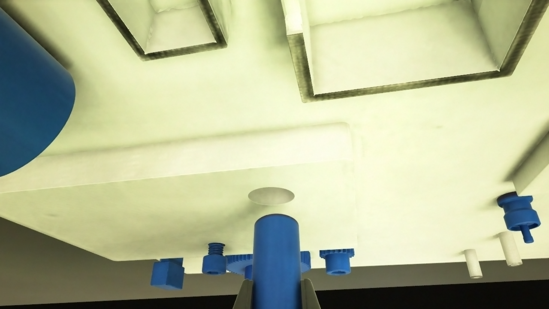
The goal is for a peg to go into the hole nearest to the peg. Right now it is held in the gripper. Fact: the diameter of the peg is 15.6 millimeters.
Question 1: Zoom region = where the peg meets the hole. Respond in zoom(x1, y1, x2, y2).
zoom(180, 129, 360, 309)
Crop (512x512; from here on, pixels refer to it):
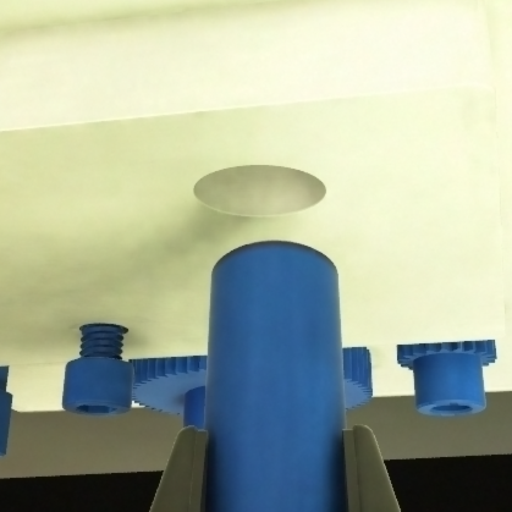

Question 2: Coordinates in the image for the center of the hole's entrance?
[259, 193]

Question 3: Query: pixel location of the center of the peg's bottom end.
[274, 275]

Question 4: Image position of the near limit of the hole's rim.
[259, 165]

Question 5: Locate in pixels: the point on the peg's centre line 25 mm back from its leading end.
[275, 474]

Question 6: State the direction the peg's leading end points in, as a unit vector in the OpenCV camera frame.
[0.00, -0.71, 0.71]

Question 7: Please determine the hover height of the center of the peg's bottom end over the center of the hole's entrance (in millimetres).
12 mm

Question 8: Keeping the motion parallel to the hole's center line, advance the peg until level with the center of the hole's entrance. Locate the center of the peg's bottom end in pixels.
[274, 184]

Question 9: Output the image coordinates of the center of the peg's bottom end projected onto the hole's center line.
[259, 282]

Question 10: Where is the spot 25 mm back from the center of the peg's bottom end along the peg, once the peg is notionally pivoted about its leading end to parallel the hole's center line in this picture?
[275, 492]

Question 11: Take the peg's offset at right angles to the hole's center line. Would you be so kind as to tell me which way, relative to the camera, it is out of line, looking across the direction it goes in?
Toward the camera

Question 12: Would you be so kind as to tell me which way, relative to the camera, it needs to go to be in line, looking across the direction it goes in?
Away from the camera

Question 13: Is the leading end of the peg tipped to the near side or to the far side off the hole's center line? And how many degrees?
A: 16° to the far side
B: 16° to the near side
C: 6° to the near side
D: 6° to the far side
A

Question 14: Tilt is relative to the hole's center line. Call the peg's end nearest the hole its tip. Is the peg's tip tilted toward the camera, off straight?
No.
